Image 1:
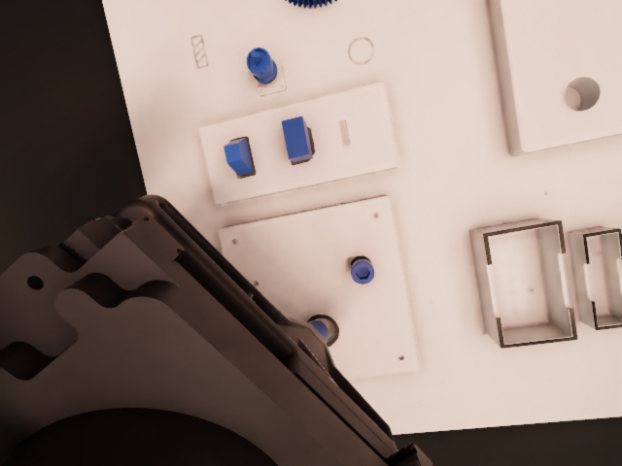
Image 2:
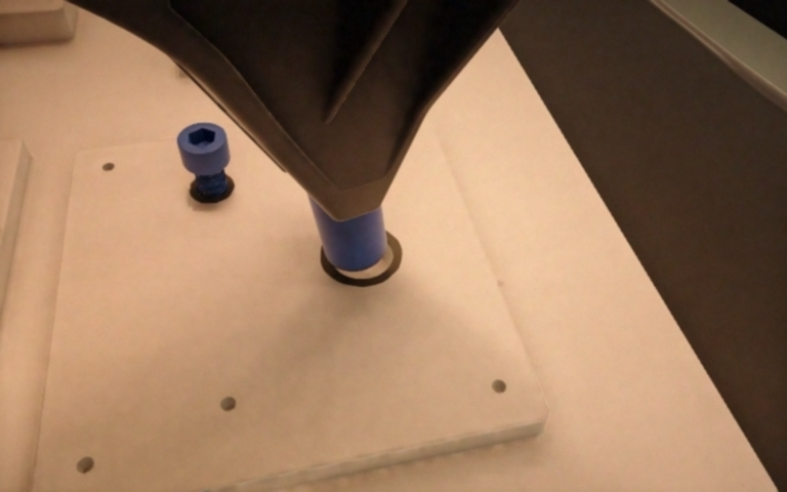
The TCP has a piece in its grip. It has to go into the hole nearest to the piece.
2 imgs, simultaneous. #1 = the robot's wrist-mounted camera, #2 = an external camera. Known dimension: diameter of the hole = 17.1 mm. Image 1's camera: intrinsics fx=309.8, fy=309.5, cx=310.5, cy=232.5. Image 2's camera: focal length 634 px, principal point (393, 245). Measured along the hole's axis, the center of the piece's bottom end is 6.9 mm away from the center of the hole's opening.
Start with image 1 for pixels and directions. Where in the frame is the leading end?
(315, 333)

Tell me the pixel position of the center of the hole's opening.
(322, 331)

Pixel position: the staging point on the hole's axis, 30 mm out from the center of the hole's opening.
(316, 354)

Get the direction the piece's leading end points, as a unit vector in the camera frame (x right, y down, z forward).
[0.23, 0.04, 0.97]

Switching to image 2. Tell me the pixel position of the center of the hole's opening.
(361, 253)

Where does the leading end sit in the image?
(355, 245)

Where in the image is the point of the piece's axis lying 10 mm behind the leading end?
(350, 223)

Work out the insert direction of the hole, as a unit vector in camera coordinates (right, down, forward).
[-0.06, 0.64, 0.76]

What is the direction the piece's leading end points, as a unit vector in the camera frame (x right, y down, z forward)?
[0.08, 0.56, 0.83]

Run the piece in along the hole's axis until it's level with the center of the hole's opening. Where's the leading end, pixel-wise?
(355, 262)

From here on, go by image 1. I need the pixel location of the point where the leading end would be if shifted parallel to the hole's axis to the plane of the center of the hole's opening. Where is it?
(317, 328)

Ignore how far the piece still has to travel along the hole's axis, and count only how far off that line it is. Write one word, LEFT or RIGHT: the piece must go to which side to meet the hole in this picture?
RIGHT

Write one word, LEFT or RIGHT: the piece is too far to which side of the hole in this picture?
LEFT

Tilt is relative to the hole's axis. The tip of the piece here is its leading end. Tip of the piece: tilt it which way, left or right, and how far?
8° to the left

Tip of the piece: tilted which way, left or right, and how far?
8° to the right

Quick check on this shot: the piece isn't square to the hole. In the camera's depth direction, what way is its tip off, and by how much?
Away from the camera, 6°
